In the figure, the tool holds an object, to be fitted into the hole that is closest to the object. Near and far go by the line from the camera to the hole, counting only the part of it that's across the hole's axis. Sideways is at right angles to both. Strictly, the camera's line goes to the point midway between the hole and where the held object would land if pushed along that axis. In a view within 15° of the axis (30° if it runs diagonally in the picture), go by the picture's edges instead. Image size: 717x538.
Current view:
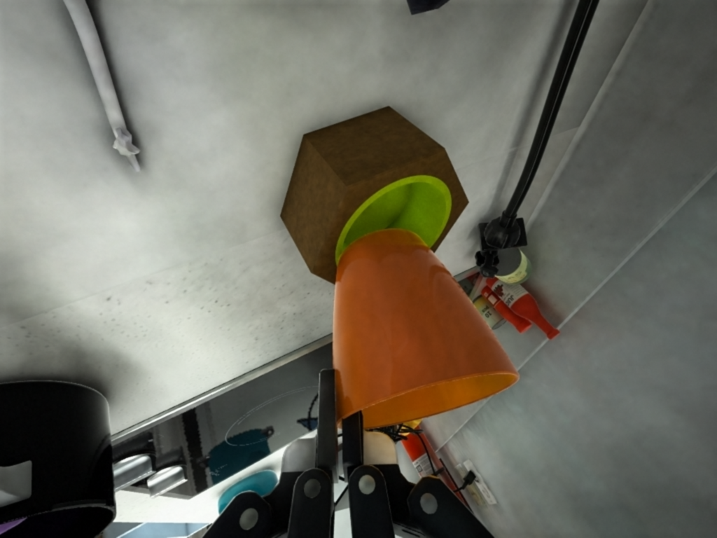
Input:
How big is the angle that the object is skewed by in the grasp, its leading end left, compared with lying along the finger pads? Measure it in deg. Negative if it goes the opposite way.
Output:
9

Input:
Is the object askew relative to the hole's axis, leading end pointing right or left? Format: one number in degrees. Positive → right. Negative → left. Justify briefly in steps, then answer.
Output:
Leading end at (380, 257)
50 mm back along its center line: (406, 340)
If it were straight, that would be at (433, 327)
The difference has a component of 28.9 px left
At about 2.11 px/mm, that's 28.9 / 2.11 = 13.7 mm
Its back end leans asin(13.7 / 50) = 16° that way, so its leading end points right
=> 16

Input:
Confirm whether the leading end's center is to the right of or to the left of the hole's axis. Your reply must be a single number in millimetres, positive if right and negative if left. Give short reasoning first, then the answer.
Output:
Leading end at (380, 257), hole at (396, 235)
Gap along the axis ≈ 7.3 mm
Pushed straight in, it lands at (374, 248)
Its miss has a component of 25.1 px left
Scale that way ≈ 1.75 px/mm
Offset = 25.1 / 1.75 = 14.3 mm
=> -14.3

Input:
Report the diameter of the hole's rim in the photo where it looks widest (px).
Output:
123

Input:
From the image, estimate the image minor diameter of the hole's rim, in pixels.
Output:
70

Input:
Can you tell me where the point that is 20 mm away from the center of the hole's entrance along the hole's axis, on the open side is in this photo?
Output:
(415, 258)

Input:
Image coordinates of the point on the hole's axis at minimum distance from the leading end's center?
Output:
(402, 243)
